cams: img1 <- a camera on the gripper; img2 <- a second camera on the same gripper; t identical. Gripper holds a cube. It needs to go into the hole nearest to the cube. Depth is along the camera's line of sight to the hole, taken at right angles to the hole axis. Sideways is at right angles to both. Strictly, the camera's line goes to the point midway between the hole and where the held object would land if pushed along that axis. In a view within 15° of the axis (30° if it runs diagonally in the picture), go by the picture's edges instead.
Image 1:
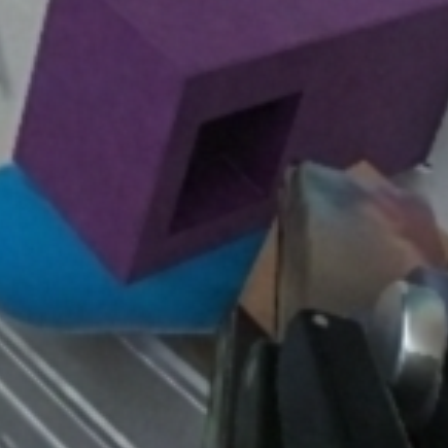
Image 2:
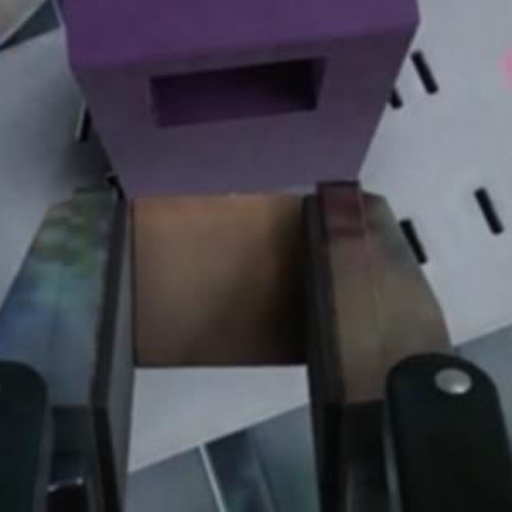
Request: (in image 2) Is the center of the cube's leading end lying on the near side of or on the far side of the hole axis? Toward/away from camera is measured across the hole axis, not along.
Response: Far side
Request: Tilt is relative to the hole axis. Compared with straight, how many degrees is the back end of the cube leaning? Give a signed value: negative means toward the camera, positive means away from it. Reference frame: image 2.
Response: +5°
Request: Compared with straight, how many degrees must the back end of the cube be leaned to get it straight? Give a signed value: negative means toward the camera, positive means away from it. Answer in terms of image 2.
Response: -5°
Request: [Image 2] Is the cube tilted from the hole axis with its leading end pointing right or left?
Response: Right
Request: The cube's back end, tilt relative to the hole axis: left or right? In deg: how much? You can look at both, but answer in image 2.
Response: Left, 5 degrees
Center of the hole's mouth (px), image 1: (236, 162)
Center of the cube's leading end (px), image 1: (301, 228)
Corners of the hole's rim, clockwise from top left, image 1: (200, 122), (304, 90), (267, 198), (165, 237)
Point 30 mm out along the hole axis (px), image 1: (379, 300)
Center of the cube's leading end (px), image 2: (217, 204)
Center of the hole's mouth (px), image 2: (235, 95)
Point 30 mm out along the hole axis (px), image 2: (264, 342)
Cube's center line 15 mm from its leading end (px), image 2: (219, 328)
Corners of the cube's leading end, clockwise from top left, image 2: (130, 196), (303, 192), (294, 211), (142, 215)
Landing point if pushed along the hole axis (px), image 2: (206, 106)
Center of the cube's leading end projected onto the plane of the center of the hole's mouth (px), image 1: (246, 175)
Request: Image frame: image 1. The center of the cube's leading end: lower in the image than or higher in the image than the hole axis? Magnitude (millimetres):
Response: Lower, 0.4 mm
